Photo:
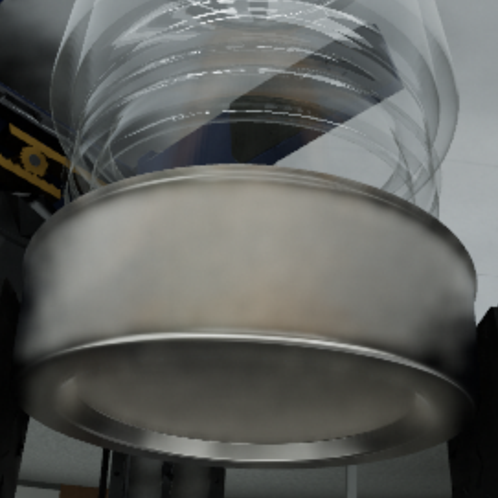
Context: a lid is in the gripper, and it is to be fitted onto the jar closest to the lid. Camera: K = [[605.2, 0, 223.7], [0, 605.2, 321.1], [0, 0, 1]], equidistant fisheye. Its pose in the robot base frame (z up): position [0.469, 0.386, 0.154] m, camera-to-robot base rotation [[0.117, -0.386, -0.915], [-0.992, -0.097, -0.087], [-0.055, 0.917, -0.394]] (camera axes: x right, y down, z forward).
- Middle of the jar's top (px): (249, 237)
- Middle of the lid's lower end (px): (248, 305)
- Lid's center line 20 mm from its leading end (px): (243, 423)
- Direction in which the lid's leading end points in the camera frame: [0.06, -0.91, 0.41]
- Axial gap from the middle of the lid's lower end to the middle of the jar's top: 9 mm
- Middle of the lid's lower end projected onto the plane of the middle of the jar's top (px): (250, 256)
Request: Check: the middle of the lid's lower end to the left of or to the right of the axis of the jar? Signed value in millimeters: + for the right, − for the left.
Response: 0
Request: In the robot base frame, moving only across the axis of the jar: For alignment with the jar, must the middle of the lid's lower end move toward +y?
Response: Yes
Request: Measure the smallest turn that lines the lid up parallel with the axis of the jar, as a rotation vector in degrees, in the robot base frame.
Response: [0, -1, 0]
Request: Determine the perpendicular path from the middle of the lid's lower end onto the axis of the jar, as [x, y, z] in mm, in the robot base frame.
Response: [6.0, 1.1, 0.0]
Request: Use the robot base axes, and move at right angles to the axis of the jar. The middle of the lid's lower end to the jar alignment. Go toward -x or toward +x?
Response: +x
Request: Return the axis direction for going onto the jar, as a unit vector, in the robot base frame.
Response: [0.00, 0.00, -1.00]
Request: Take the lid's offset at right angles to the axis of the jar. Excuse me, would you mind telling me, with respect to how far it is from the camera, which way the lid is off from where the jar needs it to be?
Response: Too far from the camera
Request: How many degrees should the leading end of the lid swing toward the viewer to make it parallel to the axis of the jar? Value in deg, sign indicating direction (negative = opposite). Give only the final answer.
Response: 1.1
